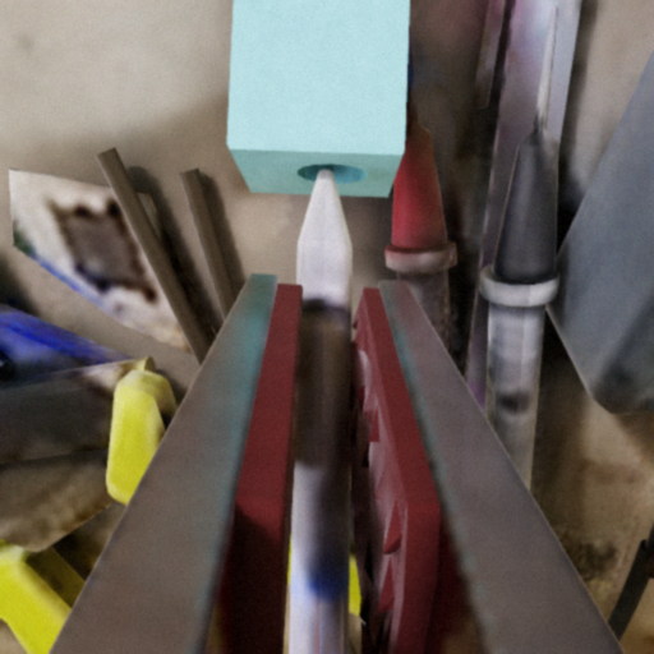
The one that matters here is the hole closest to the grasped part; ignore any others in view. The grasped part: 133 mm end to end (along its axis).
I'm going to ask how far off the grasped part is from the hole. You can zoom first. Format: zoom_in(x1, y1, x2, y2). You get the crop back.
zoom_in(130, 50, 450, 370)
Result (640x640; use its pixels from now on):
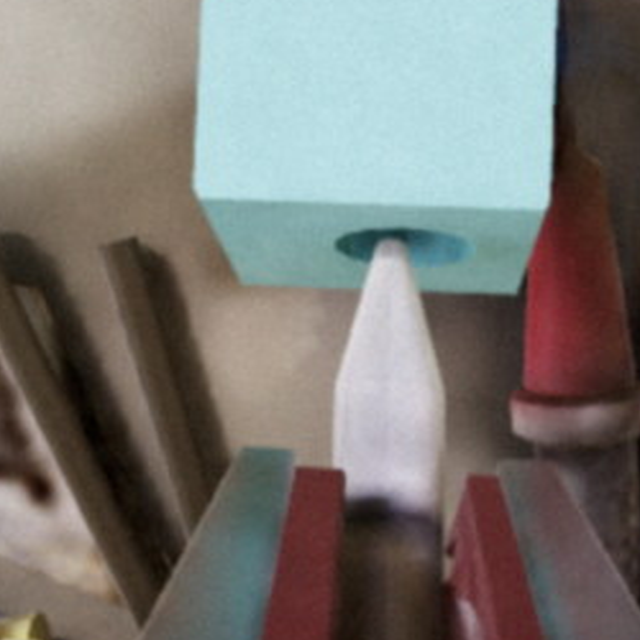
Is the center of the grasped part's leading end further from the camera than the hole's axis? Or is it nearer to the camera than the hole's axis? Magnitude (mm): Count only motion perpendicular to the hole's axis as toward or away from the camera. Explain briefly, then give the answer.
Leading end at (392, 240), hole at (404, 248)
Gap along the axis ≈ 0.4 mm
Pushed straight in, it lands at (392, 235)
Its miss has a component of 12.6 px nearer to the camera
Scale that way ≈ 4.24 px/mm
Offset = 12.6 / 4.24 = 3.0 mm
Answer: Nearer, 3.0 mm
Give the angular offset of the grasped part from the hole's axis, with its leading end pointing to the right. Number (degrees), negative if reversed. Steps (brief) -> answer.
Leading end at (392, 240)
20 mm back along its center line: (387, 535)
If it were straight, that would be at (380, 537)
The difference has a component of 6.7 px to the right
At about 15.22 px/mm, that's 6.7 / 15.22 = 0.4 mm
Its tail end leans asin(0.4 / 20) = 1° that way, so its leading end points to the left
Answer: -1
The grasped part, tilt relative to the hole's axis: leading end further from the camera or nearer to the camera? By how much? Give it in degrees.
Further, 5 degrees
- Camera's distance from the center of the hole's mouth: 9.0 cm
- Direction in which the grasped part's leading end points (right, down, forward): [0.02, -0.99, 0.13]
